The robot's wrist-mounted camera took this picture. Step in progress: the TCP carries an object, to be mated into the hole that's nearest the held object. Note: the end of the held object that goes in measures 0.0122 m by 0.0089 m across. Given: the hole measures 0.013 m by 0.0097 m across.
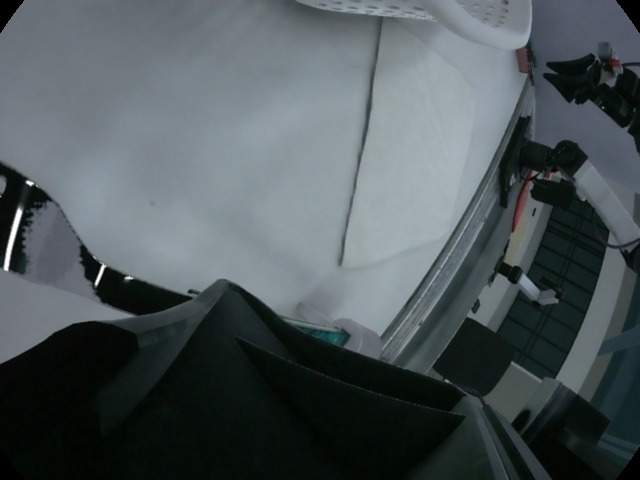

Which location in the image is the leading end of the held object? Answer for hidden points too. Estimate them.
[338, 337]

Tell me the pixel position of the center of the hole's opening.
[341, 339]

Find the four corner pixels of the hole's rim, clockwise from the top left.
[341, 327], [351, 335], [340, 351], [330, 343]

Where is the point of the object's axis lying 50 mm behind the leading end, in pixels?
[298, 332]

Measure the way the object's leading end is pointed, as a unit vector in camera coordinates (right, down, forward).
[0.44, 0.37, 0.82]

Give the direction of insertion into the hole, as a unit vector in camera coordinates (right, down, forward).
[0.51, 0.47, 0.72]

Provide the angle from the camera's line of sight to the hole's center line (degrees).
28 degrees

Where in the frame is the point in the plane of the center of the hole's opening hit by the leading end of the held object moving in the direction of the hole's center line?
[343, 339]

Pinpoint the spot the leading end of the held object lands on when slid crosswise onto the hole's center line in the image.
[336, 337]

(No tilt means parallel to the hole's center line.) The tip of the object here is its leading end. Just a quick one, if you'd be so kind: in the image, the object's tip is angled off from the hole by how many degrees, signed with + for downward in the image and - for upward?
-5°

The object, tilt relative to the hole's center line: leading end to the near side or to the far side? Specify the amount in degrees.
far side, 7 degrees

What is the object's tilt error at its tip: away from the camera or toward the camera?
The tip is off by 7° away from the camera.

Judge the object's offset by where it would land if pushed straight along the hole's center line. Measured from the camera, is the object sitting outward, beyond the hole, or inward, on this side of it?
Inward

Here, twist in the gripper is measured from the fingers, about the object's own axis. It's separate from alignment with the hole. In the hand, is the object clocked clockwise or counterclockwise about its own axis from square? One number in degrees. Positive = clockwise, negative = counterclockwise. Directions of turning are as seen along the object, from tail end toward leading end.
-3
